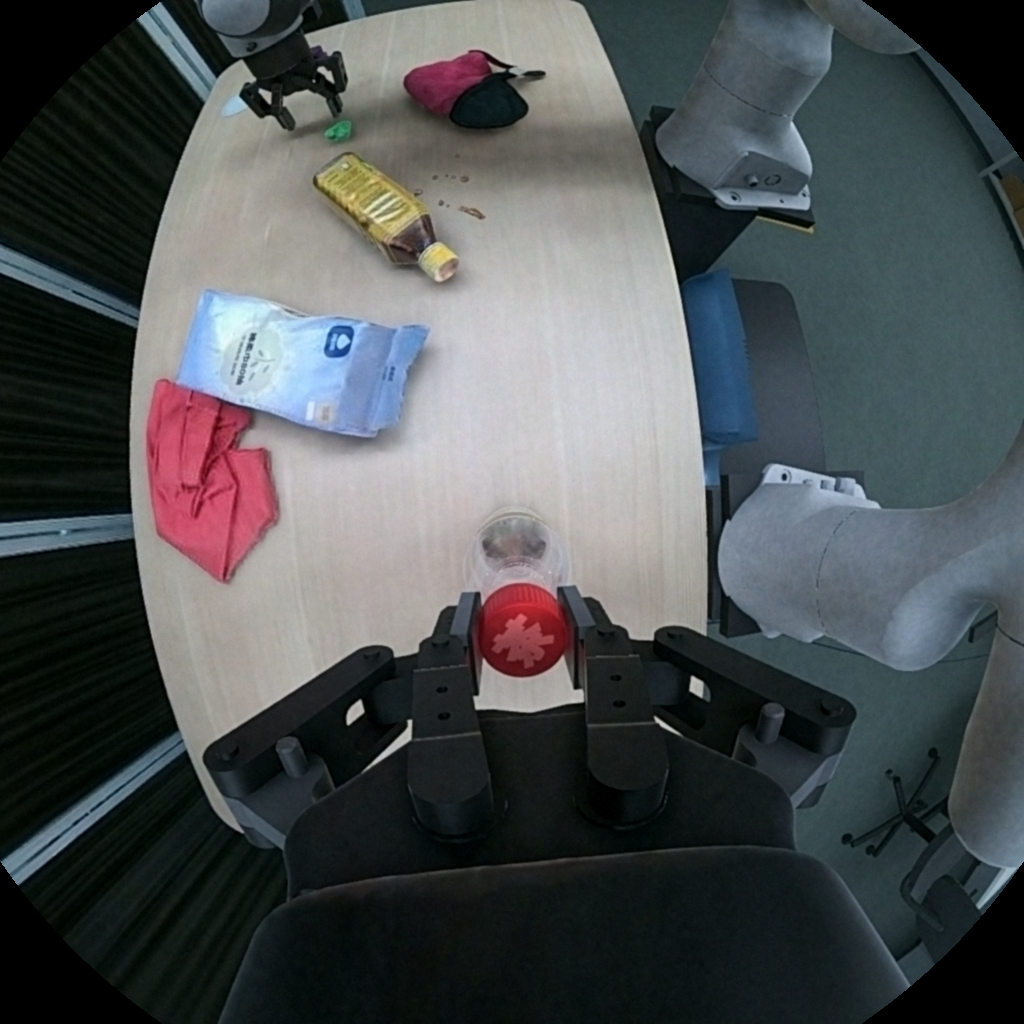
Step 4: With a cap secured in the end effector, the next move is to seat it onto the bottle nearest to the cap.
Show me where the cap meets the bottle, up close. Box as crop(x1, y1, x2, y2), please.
crop(430, 540, 590, 700)
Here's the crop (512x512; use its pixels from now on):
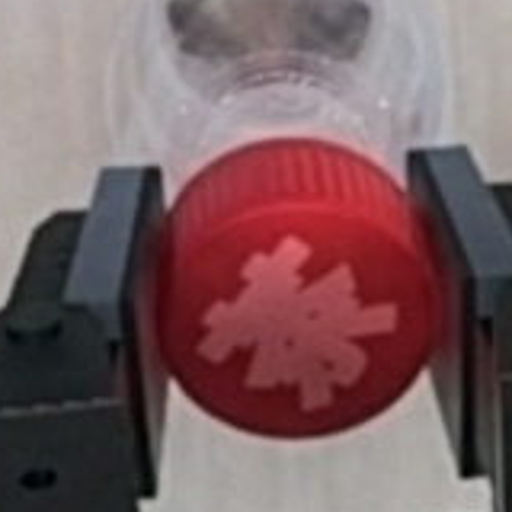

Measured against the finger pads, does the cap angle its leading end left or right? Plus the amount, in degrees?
0°

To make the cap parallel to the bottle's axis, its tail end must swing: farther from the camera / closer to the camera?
closer

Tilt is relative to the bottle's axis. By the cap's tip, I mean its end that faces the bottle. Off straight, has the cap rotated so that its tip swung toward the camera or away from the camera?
Toward the camera
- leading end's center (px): [290, 258]
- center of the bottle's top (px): [287, 194]
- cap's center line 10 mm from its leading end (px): [294, 301]
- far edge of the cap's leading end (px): [297, 371]
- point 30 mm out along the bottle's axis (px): [292, 266]
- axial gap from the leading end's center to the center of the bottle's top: 26.9 mm
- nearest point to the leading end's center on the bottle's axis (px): [291, 257]
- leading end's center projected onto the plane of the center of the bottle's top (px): [286, 195]
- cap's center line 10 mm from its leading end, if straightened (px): [292, 287]
